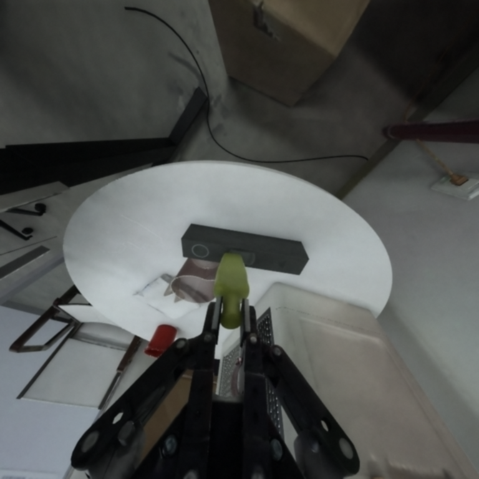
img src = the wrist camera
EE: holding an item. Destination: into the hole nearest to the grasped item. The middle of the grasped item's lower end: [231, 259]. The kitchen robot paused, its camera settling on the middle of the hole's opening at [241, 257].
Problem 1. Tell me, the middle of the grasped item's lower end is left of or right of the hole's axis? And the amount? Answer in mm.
15.7 mm left

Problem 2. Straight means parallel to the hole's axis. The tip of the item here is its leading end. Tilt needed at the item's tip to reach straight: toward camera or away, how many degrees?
Toward, 15.5°

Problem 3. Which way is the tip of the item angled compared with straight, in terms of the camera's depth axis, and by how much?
Away from the camera, 15.5°

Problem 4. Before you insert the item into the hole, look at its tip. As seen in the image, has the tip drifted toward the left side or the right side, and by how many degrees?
The left side, 4.8 degrees

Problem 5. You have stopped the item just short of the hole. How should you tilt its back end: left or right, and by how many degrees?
Left, 4.8°
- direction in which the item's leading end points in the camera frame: [-0.04, -0.36, 0.93]

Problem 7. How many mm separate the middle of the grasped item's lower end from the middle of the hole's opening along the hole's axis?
Can't tell exactly from this far: roughly 0 to 24 mm. A closer look would settle it.
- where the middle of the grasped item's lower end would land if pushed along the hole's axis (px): [232, 256]
